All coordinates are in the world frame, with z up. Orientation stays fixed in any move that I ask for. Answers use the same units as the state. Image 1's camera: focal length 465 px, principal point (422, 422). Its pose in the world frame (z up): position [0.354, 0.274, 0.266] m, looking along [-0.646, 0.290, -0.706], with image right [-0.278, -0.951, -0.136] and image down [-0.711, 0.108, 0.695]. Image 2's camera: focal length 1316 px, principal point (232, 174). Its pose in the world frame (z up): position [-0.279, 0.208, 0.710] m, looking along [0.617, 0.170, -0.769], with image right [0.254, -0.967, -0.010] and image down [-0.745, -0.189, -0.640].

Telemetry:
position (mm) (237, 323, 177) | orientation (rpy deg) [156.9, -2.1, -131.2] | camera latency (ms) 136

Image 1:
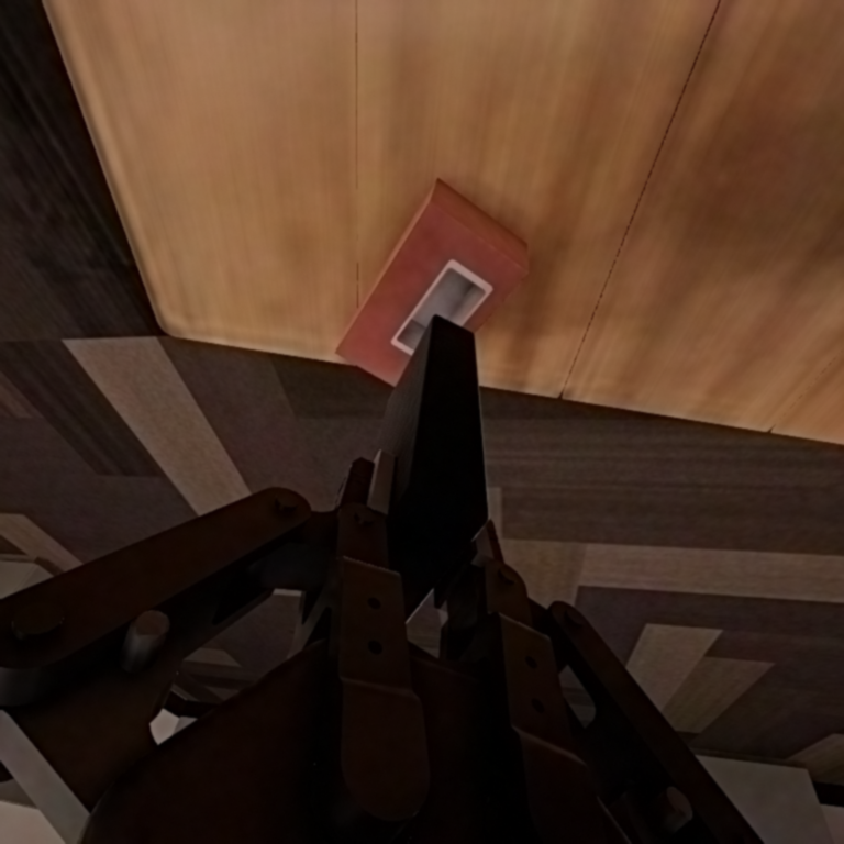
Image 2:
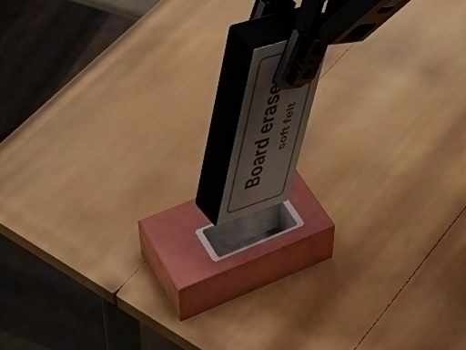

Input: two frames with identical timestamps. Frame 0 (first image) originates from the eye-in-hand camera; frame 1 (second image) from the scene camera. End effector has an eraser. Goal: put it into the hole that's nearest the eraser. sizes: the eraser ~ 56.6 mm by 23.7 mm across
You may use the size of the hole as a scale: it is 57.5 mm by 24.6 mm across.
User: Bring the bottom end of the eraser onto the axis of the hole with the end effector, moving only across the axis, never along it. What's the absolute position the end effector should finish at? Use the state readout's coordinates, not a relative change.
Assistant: (246, 320, 177)
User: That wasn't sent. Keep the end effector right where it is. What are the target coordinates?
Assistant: (237, 323, 177)
